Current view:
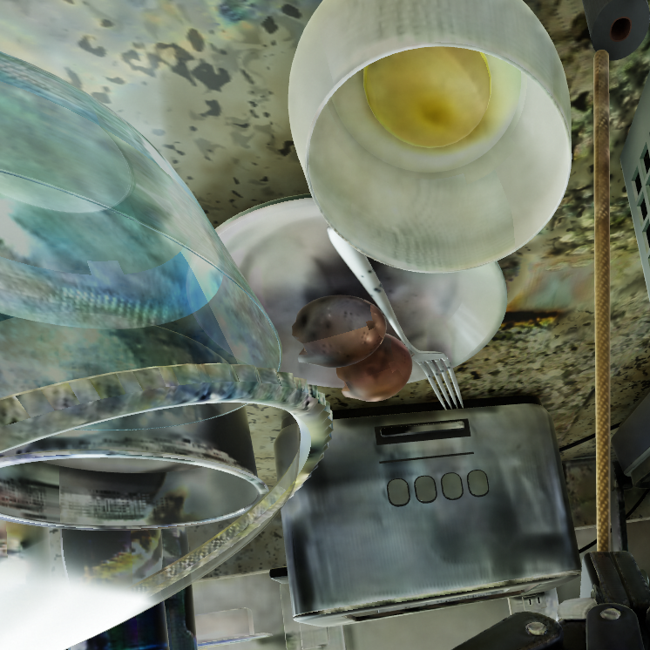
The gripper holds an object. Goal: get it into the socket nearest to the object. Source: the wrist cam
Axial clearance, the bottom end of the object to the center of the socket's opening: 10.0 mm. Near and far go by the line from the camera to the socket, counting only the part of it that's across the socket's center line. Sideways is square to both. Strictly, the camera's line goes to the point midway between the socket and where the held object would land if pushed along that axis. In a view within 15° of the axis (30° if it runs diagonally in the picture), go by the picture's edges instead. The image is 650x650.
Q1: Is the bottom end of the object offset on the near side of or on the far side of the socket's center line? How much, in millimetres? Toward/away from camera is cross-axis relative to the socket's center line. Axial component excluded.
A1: 4 mm to the near side
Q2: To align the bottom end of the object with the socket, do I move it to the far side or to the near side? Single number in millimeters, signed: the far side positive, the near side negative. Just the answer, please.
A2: +4
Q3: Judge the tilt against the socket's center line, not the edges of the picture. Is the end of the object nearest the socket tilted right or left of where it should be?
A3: right
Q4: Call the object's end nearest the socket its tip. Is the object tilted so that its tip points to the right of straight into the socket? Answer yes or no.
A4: yes
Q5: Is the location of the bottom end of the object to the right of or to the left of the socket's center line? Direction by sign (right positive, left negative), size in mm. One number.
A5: -8
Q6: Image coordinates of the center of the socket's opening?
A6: [620, 29]
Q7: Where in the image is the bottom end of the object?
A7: [601, 55]
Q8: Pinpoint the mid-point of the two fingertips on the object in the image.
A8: [605, 576]
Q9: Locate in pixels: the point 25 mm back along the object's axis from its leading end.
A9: [601, 123]
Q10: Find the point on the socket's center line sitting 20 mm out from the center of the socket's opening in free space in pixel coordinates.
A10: [632, 77]
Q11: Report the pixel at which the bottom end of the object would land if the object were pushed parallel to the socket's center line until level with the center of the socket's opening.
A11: [595, 31]
